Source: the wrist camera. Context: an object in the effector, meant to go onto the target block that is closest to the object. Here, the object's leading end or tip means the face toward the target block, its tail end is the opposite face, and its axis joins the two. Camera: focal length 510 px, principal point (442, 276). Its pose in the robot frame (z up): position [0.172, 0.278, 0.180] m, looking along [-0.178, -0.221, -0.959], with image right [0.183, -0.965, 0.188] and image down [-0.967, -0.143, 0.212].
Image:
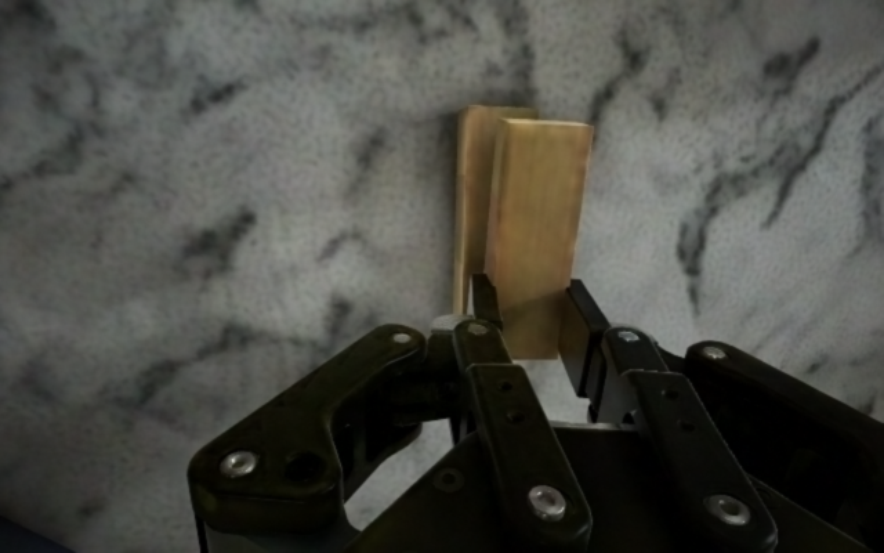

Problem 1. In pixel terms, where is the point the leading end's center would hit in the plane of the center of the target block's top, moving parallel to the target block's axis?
(515, 234)

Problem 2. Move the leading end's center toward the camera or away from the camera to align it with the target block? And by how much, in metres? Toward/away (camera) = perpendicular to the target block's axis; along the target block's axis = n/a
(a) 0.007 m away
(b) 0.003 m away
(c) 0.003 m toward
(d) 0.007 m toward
d

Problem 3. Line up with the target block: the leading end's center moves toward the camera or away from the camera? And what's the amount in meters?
toward, 0.007 m

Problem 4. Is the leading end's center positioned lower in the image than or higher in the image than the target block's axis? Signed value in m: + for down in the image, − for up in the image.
0.002

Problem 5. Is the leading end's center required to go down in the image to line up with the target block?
no

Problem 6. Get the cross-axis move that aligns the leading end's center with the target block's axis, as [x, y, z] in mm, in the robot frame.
[3.5, 6.4, 0.0]

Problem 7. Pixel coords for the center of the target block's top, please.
(499, 221)

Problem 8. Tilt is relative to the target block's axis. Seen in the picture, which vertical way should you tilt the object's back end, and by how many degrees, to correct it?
Up, 10°

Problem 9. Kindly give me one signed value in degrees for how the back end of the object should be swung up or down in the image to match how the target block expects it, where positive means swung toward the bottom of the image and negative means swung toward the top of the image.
-10°

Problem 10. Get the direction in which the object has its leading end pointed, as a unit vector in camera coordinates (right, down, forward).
[-0.10, -0.37, 0.92]

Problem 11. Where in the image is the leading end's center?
(523, 238)

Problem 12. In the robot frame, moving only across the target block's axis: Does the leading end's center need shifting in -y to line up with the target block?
no

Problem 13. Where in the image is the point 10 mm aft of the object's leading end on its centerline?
(531, 248)

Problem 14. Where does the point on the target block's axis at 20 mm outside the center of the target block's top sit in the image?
(519, 229)

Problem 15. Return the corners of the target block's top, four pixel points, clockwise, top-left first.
(466, 104), (541, 107), (529, 326), (460, 329)

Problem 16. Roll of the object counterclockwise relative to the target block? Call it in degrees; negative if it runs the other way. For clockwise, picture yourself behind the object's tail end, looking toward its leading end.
-1

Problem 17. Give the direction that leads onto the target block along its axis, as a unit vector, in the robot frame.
[0.00, 0.00, -1.00]

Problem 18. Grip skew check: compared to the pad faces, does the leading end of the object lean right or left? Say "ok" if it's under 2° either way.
left
